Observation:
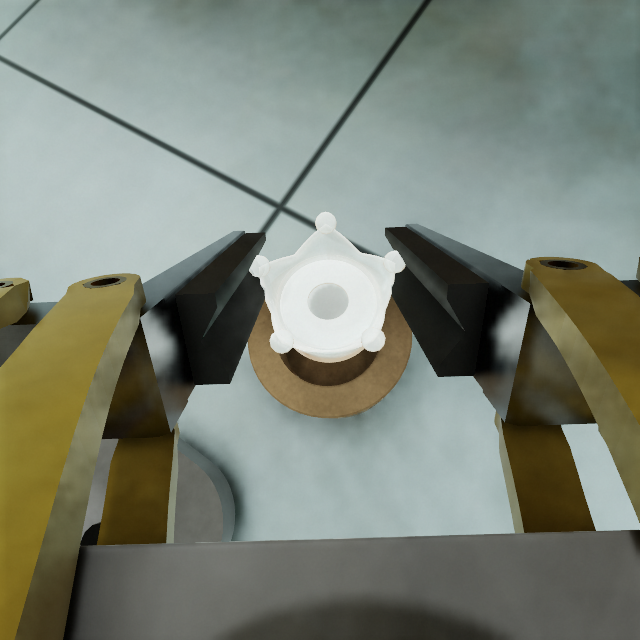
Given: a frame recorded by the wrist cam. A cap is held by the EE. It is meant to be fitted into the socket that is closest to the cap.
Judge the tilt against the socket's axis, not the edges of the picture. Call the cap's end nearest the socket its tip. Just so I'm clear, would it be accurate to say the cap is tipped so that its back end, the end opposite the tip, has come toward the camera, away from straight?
No

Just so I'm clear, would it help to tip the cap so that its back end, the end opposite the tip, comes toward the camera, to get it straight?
Yes

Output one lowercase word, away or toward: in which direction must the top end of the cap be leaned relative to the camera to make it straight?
toward

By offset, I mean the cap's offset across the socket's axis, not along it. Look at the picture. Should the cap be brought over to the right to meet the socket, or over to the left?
left

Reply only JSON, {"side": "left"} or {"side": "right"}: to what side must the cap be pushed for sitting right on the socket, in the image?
{"side": "left"}

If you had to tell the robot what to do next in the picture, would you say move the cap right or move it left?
I'd say move it left.

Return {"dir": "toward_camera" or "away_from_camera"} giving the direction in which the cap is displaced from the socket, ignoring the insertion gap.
{"dir": "away_from_camera"}

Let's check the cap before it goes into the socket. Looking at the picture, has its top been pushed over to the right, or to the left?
Right
